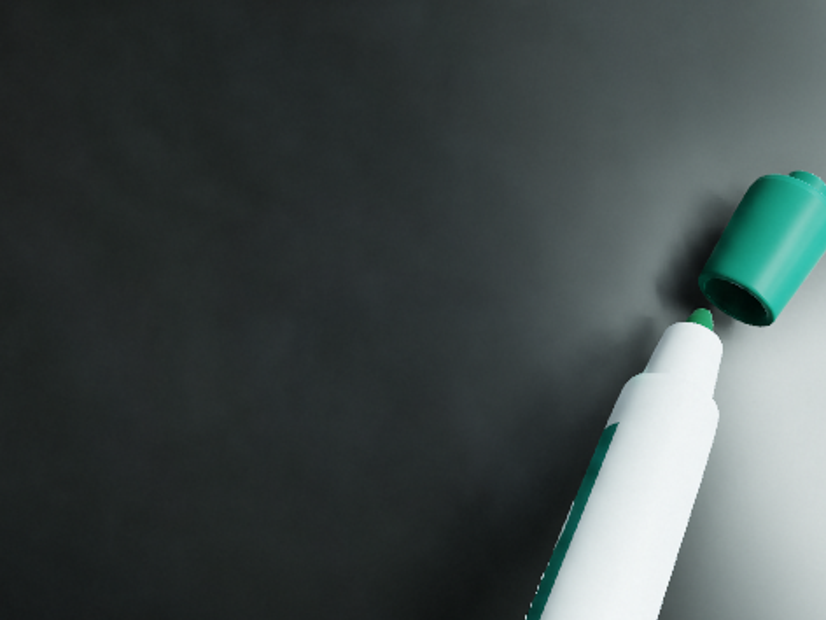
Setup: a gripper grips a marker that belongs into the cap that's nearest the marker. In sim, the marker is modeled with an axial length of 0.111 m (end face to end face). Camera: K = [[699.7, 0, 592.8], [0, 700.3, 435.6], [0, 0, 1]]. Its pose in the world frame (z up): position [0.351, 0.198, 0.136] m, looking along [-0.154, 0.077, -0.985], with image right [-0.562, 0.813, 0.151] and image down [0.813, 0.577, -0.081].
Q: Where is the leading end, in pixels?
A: (703, 313)

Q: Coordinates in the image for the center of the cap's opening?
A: (734, 301)

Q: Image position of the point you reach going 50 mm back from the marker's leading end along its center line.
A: (615, 553)

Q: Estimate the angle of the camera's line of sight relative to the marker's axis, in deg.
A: 50°

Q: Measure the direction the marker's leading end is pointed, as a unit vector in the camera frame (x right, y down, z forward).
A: [0.34, -0.82, 0.46]

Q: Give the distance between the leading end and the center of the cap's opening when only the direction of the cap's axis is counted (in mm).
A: 6 mm

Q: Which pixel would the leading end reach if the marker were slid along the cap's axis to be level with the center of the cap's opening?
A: (721, 286)

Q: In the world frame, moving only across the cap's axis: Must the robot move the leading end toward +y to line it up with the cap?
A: Yes

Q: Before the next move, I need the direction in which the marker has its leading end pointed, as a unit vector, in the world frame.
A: [-0.93, -0.16, -0.34]

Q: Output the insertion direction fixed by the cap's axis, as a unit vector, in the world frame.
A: [-1.00, 0.00, 0.01]

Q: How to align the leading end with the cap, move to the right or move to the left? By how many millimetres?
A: Right, 4 mm

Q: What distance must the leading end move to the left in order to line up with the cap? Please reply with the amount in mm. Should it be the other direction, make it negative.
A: -4

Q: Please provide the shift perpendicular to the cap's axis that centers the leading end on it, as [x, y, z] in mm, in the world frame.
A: [0.0, 3.8, -1.7]

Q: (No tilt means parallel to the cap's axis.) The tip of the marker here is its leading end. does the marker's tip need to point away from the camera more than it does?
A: no

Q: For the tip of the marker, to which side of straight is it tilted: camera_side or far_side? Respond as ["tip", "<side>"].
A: ["tip", "far_side"]

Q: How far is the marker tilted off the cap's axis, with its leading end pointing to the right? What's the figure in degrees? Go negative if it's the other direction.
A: -11

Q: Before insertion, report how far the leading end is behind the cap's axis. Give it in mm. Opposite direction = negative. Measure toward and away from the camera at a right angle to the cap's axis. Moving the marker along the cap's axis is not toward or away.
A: -2

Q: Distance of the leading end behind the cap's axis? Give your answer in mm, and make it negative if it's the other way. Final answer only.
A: -2

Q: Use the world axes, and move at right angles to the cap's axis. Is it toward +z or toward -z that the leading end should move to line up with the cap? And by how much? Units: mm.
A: -z, 2 mm

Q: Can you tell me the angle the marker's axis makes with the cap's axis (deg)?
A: 22°

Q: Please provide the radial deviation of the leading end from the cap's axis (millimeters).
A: 4 mm
